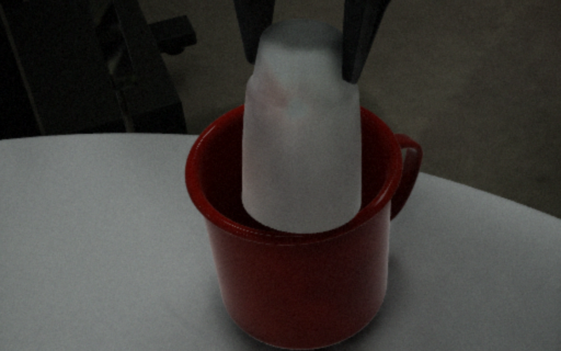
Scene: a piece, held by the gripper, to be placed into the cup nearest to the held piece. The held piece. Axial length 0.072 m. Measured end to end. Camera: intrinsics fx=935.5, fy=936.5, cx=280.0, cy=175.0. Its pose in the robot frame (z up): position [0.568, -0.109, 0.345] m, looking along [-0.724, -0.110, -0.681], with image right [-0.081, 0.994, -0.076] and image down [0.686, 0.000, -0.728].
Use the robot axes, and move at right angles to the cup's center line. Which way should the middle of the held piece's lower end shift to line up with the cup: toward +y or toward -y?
-y
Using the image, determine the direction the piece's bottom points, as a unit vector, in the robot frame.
[0.19, -0.08, -0.98]
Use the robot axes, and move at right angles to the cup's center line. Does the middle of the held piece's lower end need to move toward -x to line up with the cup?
Yes
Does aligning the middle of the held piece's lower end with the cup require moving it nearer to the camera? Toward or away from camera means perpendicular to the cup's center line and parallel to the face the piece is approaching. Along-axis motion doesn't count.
No
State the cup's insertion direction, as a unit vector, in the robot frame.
[0.00, 0.00, -1.00]
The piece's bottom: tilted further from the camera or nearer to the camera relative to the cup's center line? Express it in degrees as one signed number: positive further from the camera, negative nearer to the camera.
-11
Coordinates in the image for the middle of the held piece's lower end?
(301, 199)
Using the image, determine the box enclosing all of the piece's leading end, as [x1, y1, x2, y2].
[241, 168, 360, 234]
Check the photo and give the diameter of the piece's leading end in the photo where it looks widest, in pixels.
119
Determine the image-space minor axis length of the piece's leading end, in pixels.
66
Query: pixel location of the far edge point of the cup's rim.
(286, 98)
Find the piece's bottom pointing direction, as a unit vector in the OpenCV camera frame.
[-0.02, 0.85, 0.53]
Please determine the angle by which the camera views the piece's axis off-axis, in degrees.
56
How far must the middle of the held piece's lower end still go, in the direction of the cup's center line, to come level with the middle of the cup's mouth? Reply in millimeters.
13.3 mm
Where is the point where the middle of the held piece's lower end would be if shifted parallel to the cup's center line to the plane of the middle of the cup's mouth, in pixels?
(303, 224)
